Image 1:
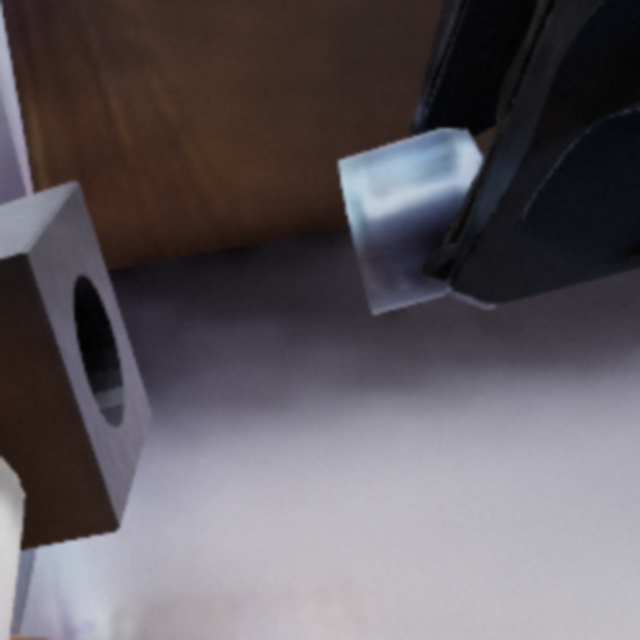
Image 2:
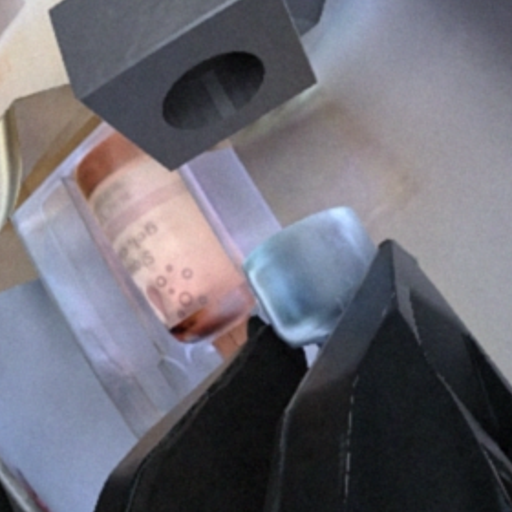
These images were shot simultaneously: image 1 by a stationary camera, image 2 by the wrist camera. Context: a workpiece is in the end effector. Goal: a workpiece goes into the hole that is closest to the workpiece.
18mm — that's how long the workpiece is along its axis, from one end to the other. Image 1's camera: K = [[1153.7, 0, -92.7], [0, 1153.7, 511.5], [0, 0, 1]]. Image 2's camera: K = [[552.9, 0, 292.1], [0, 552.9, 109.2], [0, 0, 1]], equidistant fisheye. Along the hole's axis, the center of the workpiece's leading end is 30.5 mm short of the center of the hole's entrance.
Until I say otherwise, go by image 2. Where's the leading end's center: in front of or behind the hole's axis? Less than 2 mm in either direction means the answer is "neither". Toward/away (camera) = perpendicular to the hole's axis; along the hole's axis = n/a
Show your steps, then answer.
Image 2: leading end at x=298, y=241, hole at x=214, y=92
Image 1: leading end at x=355, y=238, hole at x=100, y=351
Let g be the gap along the axis, d the offset away from image 2's camera, and s the offset to the right in image 2
s ≈ 0.2 mm
In image 2 it looks 22.9 mm out along the axis: 0.84 g + 0.55 d = 22.9
In image 1 it looks -4.7 mm across the axis (down is positive): 0.98 d - 0.2 s = -4.7
Solving: g = 30.4 mm, d = -4.8 mm
Final answer: in front

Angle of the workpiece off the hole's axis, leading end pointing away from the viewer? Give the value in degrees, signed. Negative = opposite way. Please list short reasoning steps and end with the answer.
If it were straight, the workpiece would be seen about 74° from end-on
It's seen about 74° from end-on
Its tail end leans 74 - 74 = 0°
Final answer: 0

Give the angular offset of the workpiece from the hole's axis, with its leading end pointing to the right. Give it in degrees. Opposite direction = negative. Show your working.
Leading end at x=298, y=241
10 mm back along its center line: x=333, y=304
If it were straight, that would be at x=334, y=304
The difference has a component of 1.0 px to the left
At about 7.66 px/mm, that's 1.0 / 7.66 = 0.1 mm
Its tail end leans asin(0.1 / 10) = 1° that way, so its leading end points to the right
Final answer: 1
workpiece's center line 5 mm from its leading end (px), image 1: x=404, y=224
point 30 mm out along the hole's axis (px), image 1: x=360, y=281
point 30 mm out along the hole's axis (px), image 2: x=299, y=246
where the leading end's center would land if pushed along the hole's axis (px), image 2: x=207, y=78
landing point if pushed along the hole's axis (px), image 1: x=89, y=313
